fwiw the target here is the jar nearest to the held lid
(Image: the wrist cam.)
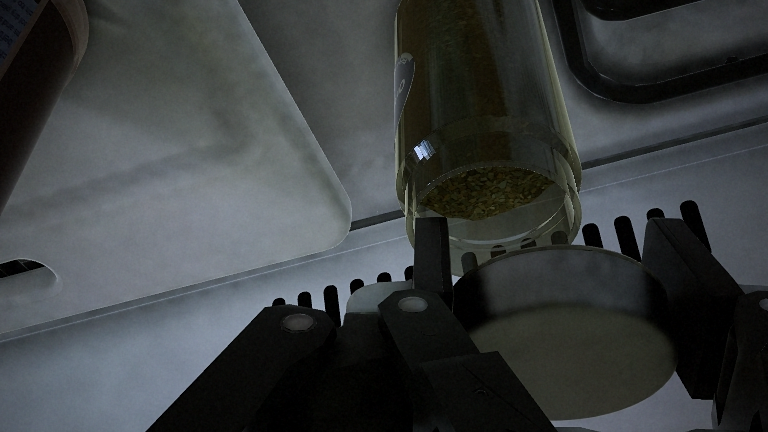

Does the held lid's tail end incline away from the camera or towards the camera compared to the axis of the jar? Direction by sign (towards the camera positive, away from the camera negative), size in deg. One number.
-2
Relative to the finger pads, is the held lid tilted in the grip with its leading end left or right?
Right
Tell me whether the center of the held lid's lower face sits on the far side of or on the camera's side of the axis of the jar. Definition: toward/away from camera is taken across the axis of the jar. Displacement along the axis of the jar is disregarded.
Far side
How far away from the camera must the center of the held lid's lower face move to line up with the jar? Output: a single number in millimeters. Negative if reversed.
-2.9
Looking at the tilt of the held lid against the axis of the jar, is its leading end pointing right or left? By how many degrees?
Right, 3 degrees
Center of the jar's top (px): [492, 225]
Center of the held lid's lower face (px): [552, 312]
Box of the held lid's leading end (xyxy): [442, 242, 667, 368]
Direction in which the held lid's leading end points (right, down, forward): [0.05, -0.75, 0.66]
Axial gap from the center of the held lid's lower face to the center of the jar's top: 24.0 mm
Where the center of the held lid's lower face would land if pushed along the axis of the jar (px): [537, 228]
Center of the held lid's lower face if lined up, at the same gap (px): [503, 310]
